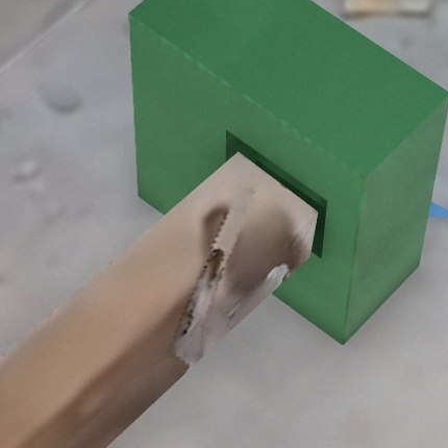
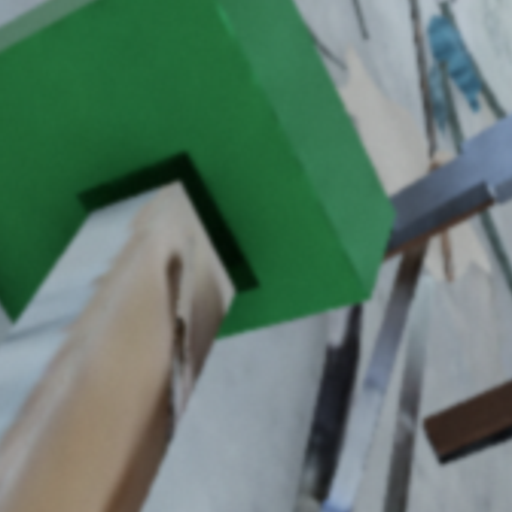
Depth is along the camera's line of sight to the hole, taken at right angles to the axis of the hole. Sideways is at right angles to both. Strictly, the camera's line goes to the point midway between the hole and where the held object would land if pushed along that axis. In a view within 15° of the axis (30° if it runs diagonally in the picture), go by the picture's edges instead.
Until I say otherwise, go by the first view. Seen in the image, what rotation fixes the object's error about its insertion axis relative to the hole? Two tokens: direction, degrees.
anticlockwise 1.8
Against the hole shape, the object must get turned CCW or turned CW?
CCW
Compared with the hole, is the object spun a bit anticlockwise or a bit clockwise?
clockwise
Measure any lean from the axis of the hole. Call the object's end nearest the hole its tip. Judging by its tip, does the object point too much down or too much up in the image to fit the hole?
down
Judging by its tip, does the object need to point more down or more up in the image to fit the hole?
up
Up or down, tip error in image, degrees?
Down 3.1°
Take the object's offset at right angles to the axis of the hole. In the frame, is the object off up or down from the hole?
down
